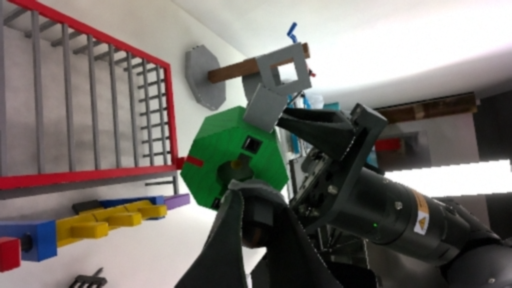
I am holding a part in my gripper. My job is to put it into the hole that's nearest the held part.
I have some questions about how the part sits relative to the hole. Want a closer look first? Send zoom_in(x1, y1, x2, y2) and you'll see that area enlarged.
zoom_in(170, 140, 300, 270)
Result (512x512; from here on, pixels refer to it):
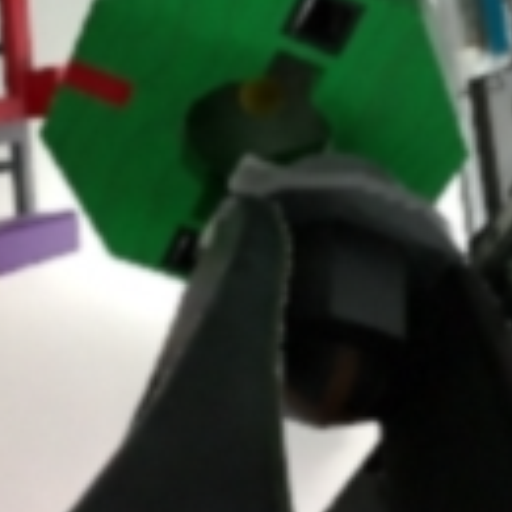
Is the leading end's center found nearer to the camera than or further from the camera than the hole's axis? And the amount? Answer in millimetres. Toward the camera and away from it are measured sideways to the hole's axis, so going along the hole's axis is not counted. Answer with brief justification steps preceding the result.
Leading end at (337, 198), hole at (256, 145)
Gap along the axis ≈ 5.7 mm
Pushed straight in, it lands at (337, 176)
Its miss has a component of 27.0 px further from the camera
Scale that way ≈ 4.9 px/mm
Offset = 27.0 / 4.9 = 5.5 mm
So: 5.5 mm further
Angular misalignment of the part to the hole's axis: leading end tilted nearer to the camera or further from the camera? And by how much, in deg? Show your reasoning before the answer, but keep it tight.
Leading end at (337, 198)
30 mm back along its center line: (325, 363)
If it were straight, that would be at (337, 338)
The difference has a component of 28.5 px further from the camera
At about 5.33 px/mm, that's 28.5 / 5.33 = 5.3 mm
Its tail end leans asin(5.3 / 30) = 10° that way, so its leading end points nearer to the camera
So: 10 deg nearer
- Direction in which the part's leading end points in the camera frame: [0.05, -0.61, 0.79]
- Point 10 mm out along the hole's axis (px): (251, 182)
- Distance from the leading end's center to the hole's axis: 14.9 mm
